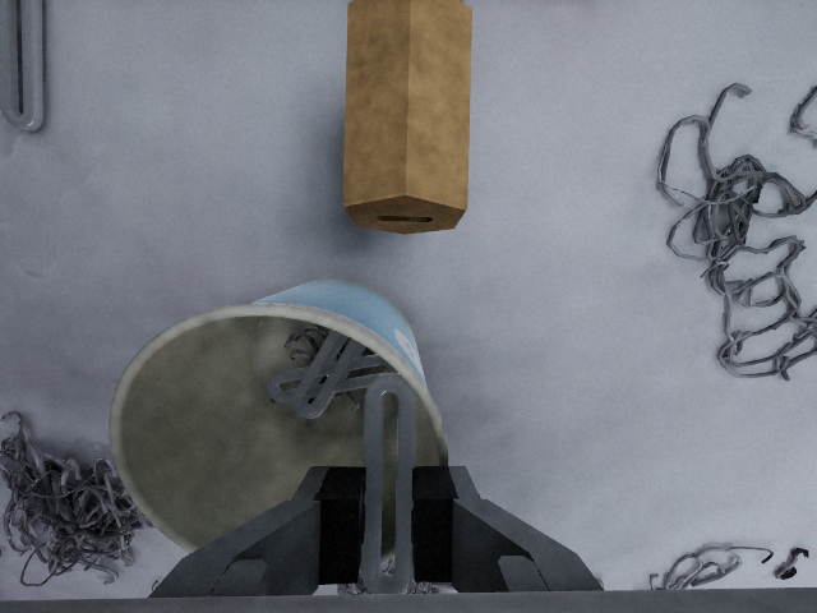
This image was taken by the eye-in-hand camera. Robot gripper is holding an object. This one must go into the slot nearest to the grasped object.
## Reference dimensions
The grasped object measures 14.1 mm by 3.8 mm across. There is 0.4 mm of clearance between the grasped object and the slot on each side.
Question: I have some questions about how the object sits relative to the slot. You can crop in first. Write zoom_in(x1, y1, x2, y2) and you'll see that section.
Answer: zoom_in(170, 100, 660, 590)
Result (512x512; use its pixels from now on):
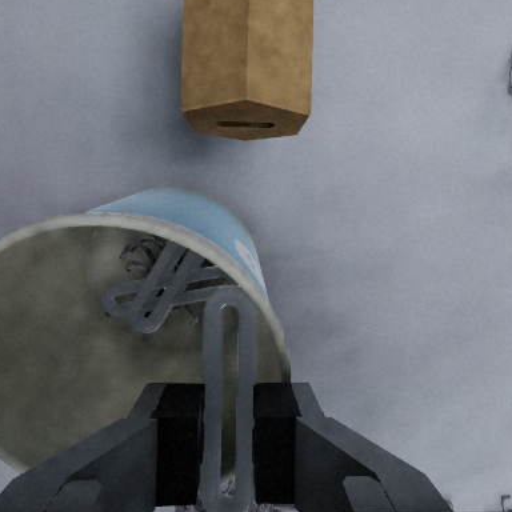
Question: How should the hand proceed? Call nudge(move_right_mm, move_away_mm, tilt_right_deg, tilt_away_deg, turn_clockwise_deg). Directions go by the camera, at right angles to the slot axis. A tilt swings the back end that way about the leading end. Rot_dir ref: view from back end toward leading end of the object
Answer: nudge(2.6, -0.6, 0, 1, 10)
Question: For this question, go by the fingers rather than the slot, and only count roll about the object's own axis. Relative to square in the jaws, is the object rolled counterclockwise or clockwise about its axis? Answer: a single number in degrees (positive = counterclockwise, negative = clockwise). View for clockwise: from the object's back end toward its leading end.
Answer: 11
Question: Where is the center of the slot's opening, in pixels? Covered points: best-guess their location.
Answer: (245, 124)
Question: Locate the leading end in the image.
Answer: (231, 285)
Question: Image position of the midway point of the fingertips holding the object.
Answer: (228, 407)
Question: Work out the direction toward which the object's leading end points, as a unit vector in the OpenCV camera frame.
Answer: [0.02, -1.00, 0.02]
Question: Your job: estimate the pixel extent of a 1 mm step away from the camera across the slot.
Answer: 1.2
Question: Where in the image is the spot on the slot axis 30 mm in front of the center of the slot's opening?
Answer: (242, 240)
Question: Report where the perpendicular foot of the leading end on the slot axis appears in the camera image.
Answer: (241, 286)
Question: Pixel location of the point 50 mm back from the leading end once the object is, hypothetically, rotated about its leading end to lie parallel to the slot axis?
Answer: (226, 478)
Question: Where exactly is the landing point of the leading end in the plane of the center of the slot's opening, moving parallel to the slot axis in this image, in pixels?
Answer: (235, 125)
